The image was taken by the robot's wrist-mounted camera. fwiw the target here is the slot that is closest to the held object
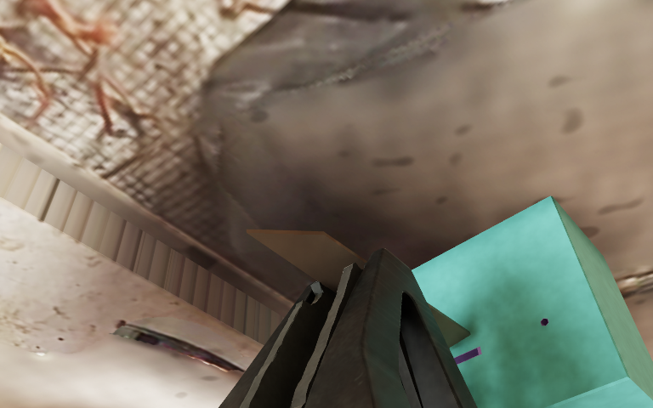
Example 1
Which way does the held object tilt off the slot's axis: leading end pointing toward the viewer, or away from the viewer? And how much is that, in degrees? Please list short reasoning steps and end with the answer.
Leading end at (450, 345)
50 mm back along its center line: (313, 256)
If it were straight, that would be at (315, 246)
The difference has a component of 3.7 px toward the viewer
At about 2.86 px/mm, that's 3.7 / 2.86 = 1.3 mm
Its back end leans asin(1.3 / 50) = 1° that way, so its leading end points away from the viewer
=> away, 1 deg
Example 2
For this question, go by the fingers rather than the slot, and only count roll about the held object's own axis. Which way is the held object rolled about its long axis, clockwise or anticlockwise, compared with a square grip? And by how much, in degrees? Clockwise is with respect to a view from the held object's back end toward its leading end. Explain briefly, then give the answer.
Across its leading end, its midline runs from (431, 357) to (470, 333)
Square in the fingers, that would run from (430, 354) to (471, 336)
So it's rolled about 9° anticlockwise
=> anticlockwise, 9 deg
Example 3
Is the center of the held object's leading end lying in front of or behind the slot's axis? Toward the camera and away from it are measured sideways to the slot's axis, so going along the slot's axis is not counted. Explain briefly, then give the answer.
Leading end at (450, 345), slot at (455, 361)
Gap along the axis ≈ 1.6 mm
Pushed straight in, it lands at (453, 347)
Its miss has a component of 8.7 px away from the viewer
Scale that way ≈ 3.29 px/mm
Offset = 8.7 / 3.29 = 2.6 mm
=> behind
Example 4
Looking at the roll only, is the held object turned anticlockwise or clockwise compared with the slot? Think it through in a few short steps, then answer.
Across its leading end, its midline runs from (431, 357) to (470, 333)
Matched to the slot, that would run from (430, 354) to (471, 335)
So it's rolled about 7° anticlockwise
=> anticlockwise
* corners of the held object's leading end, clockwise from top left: (430, 355), (469, 331), (471, 334), (431, 358)
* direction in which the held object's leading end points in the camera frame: [0.66, 0.49, 0.57]
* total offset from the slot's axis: 3.6 mm
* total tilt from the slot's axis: 3 deg
